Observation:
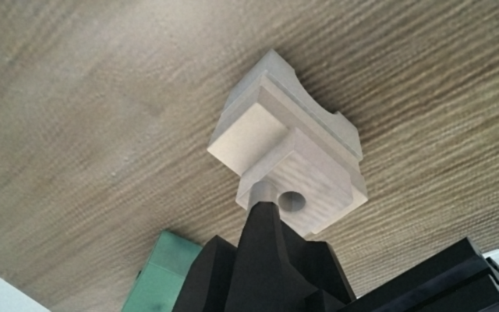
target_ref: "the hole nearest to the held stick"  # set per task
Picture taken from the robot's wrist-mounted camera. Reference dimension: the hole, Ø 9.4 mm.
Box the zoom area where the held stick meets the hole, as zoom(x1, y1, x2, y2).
zoom(210, 110, 350, 250)
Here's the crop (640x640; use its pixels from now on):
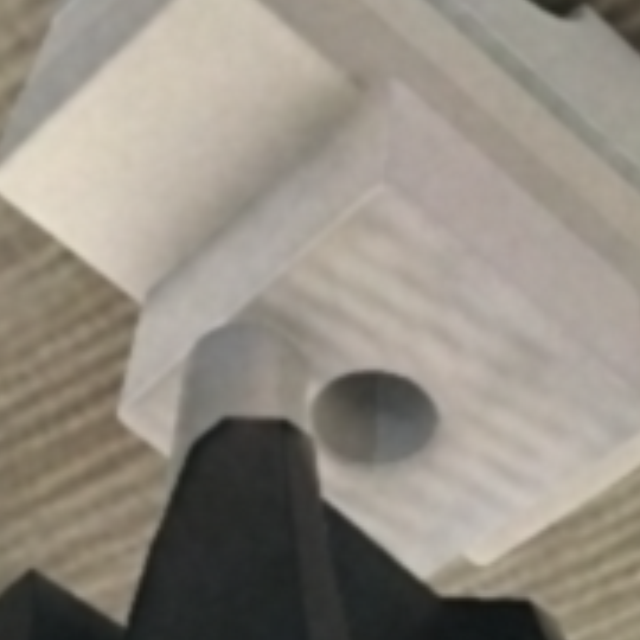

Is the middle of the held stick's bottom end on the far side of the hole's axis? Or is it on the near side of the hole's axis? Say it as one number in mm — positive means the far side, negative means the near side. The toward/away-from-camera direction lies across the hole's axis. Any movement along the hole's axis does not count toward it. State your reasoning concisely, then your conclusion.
Leading end at (246, 371), hole at (373, 424)
Gap along the axis ≈ 2.0 mm
Pushed straight in, it lands at (248, 355)
Its miss has a component of 55.4 px to the near side
Scale that way ≈ 10.31 px/mm
Offset = 55.4 / 10.31 = 5.4 mm
Final answer: -5.4

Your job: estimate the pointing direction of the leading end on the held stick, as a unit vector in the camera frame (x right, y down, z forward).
[0.09, -0.51, 0.86]

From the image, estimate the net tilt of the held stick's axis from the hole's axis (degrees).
4 degrees
